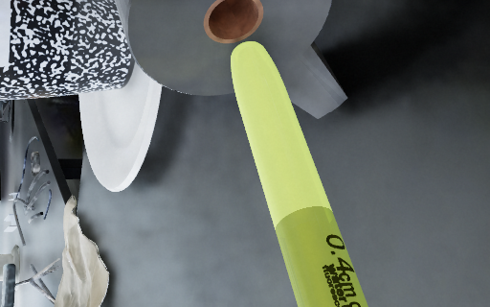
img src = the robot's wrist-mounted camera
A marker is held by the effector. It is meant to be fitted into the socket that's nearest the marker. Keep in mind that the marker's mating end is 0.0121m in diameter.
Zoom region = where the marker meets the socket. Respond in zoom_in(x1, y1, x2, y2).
zoom_in(170, 0, 400, 230)
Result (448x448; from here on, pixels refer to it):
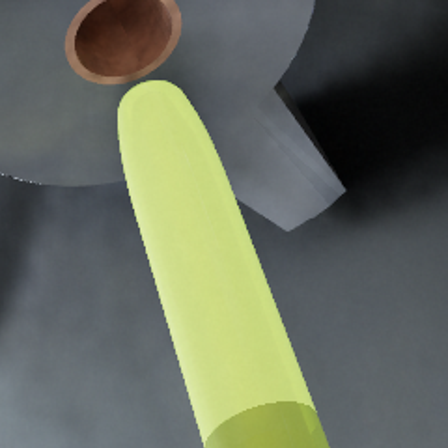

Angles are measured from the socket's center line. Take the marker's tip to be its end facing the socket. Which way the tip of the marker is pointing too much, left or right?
It points too much to the right.

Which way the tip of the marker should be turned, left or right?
It should be turned to the left.

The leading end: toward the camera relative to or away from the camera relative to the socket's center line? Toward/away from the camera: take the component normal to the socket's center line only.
away

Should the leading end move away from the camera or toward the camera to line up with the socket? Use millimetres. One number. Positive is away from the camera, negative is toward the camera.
-8

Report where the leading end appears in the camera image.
(149, 102)

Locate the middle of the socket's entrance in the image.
(123, 36)

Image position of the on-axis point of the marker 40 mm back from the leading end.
(232, 349)

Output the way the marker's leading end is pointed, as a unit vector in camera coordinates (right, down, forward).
[-0.23, -0.79, 0.57]

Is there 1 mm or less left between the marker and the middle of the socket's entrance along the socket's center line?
no

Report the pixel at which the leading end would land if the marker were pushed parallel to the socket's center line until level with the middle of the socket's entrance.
(138, 79)

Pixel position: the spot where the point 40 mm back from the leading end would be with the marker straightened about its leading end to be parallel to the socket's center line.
(261, 337)
